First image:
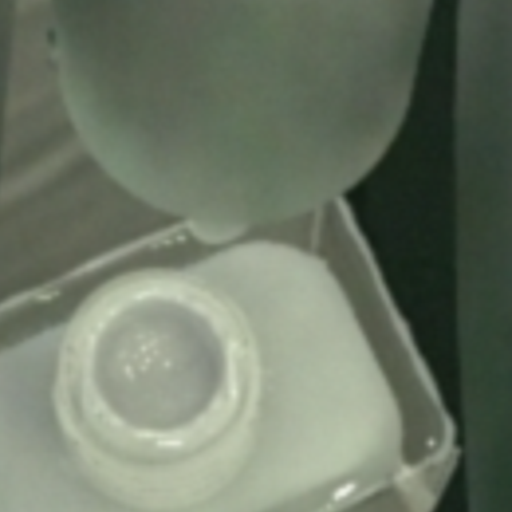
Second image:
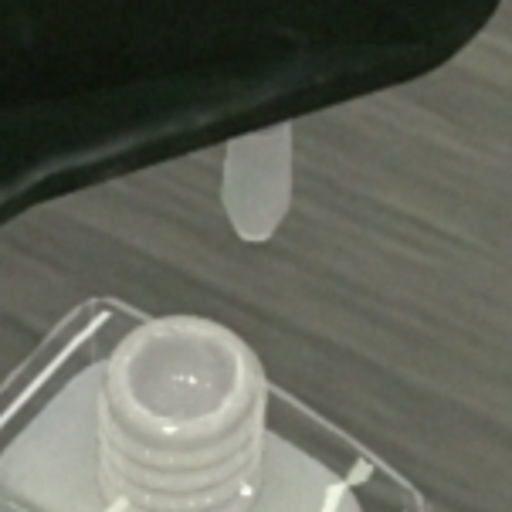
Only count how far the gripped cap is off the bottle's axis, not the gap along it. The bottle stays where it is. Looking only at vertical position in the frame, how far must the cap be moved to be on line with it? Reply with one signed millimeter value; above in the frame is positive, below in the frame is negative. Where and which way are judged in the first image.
-3 mm
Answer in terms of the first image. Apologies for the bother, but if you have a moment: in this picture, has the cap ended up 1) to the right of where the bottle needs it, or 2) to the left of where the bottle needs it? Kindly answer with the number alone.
1
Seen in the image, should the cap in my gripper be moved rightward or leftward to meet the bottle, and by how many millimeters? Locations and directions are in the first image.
Leftward, 4 mm
